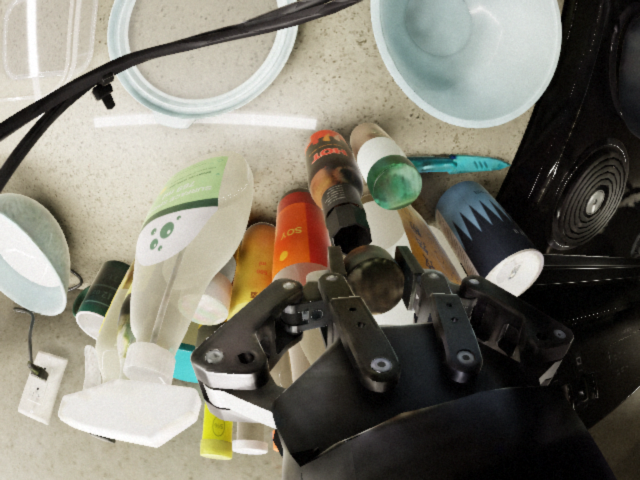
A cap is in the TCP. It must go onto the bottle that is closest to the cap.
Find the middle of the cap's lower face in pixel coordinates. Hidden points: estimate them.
(367, 271)

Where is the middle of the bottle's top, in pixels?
(351, 239)

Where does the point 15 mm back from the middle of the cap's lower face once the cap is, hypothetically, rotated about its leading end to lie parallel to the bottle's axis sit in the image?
(373, 290)

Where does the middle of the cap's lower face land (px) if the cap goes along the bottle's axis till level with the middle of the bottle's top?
(360, 244)

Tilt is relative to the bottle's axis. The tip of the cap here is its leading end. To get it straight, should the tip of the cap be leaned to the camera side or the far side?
Lean it 25° to the camera side.

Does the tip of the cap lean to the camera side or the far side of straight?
It leans to the far side, by 25°.

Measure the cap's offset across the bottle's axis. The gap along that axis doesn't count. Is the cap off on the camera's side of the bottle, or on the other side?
the other side

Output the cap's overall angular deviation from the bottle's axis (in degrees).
25

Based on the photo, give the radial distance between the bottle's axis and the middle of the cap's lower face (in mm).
7
